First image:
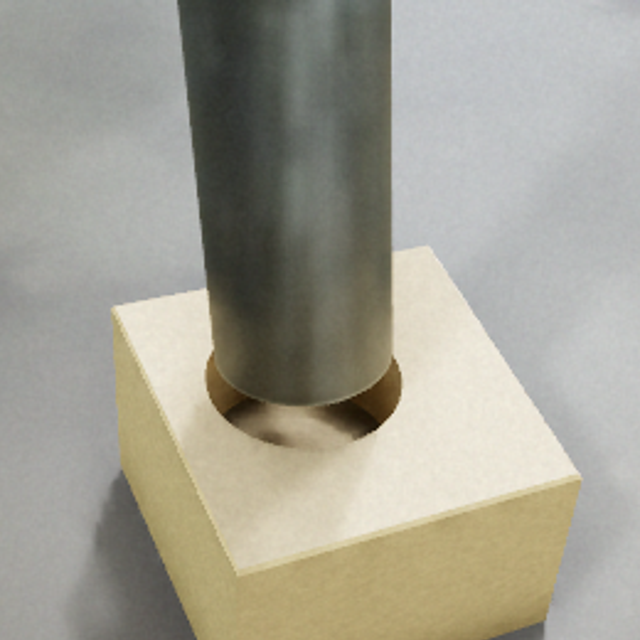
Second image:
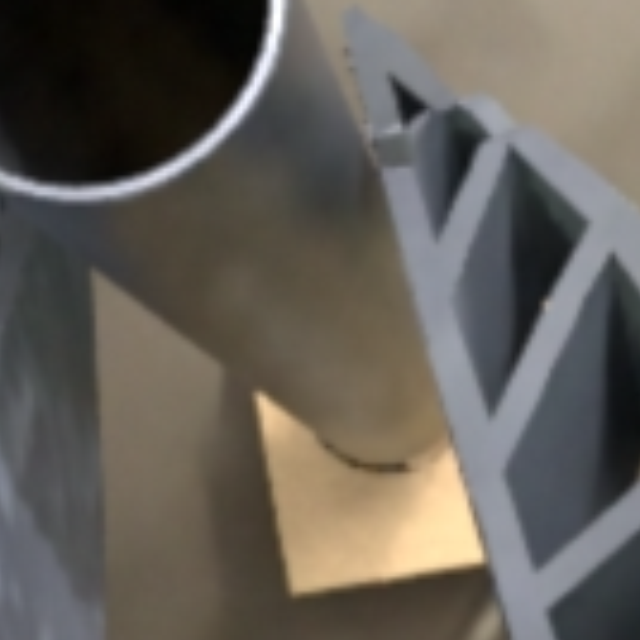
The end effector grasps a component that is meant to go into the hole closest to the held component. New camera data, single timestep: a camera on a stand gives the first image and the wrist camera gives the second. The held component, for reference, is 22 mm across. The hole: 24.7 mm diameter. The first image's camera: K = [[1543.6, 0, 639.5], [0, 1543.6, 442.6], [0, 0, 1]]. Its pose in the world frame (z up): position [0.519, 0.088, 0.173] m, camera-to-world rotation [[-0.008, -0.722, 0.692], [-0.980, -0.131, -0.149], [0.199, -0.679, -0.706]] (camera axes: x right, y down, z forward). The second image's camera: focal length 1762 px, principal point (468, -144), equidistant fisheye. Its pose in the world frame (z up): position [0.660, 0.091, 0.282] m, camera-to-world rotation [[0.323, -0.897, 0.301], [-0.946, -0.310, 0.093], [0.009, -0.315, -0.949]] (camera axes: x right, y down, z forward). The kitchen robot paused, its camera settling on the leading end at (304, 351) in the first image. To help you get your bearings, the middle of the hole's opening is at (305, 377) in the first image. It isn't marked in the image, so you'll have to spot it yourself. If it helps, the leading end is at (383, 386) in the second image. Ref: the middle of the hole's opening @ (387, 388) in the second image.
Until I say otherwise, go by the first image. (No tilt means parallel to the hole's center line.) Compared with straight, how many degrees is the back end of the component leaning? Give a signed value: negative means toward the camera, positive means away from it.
+5°
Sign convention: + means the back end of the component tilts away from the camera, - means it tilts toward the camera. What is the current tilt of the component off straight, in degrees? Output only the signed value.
+5
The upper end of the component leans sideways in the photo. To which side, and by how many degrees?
Left, 5°
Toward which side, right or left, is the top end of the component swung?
left
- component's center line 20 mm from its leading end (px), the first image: (297, 217)
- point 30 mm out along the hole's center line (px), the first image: (317, 191)
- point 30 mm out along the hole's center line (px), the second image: (378, 383)
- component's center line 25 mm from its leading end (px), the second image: (363, 361)
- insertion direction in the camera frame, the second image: [-0.01, 0.31, 0.95]
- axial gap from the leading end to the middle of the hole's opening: 5 mm
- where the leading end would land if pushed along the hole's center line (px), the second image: (385, 387)
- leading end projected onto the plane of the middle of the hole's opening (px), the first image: (302, 377)
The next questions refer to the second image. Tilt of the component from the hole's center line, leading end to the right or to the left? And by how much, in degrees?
4 degrees right
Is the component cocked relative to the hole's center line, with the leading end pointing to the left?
no
